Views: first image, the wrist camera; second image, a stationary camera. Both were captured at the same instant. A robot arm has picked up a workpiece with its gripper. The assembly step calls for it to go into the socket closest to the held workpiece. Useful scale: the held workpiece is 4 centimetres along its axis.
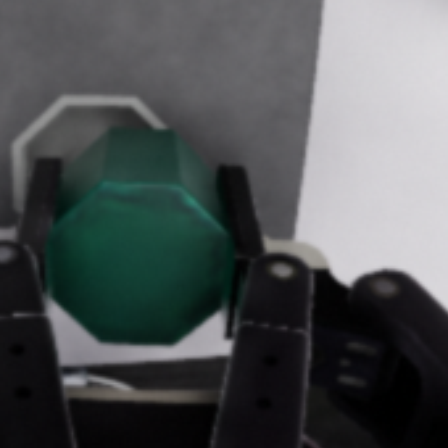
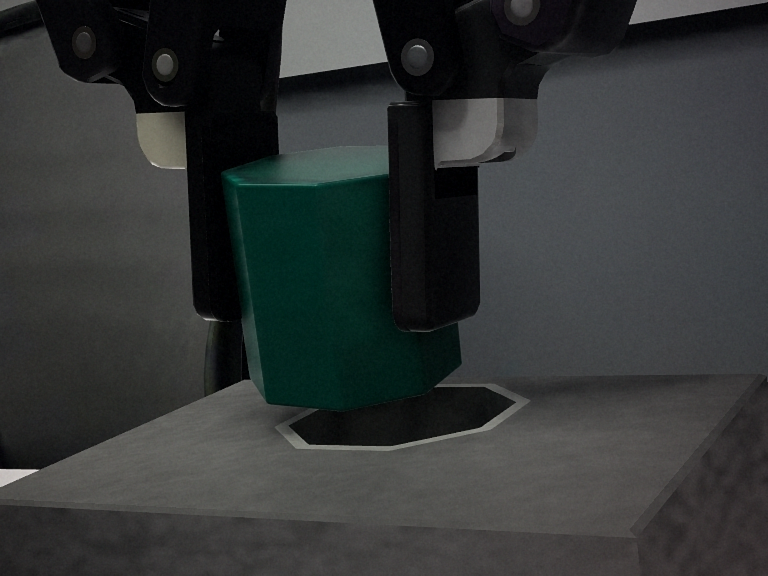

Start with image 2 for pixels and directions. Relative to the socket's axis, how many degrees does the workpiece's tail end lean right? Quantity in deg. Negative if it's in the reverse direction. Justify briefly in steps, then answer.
Leading end at x=355, y=372
30 mm back along its center line: x=338, y=215
If it were straight, that would be at x=333, y=212
The difference has a component of 4.0 px right
At about 5.52 px/mm, that's 4.0 / 5.52 = 0.7 mm
Its tail end leans asin(0.7 / 30) = 1° that way, so its leading end points left
So: 1
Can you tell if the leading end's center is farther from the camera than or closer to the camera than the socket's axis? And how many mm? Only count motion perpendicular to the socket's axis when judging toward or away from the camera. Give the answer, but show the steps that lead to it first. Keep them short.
Image 2: leading end at x=355, y=372, socket at x=401, y=414
Image 1: leading end at x=138, y=199, socket at x=97, y=177
Let g be the gap along the axis, d the offset away from image 2's camera, and s the offset to the right in image 2
s ≈ -7.4 mm
In image 2 it looks 8.7 mm out along the axis: 0.97 g + 0.24 d = 8.7
In image 1 it looks 6.2 mm out along the axis: 0.44 g + 0.81 d + 0.39 s = 6.2
Solving: g = 7.2 mm, d = 7.3 mm
So: Farther, 7.3 mm
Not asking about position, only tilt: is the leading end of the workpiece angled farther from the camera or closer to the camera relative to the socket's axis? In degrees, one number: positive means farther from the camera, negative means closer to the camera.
7
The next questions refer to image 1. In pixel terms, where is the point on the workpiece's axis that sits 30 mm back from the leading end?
x=137, y=250
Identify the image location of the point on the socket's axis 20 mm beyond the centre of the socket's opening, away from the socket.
x=100, y=214
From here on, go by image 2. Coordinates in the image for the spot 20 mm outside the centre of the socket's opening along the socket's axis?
x=387, y=305
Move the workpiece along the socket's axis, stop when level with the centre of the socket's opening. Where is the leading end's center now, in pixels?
x=360, y=410
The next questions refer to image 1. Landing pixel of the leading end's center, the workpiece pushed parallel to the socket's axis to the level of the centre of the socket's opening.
x=136, y=186
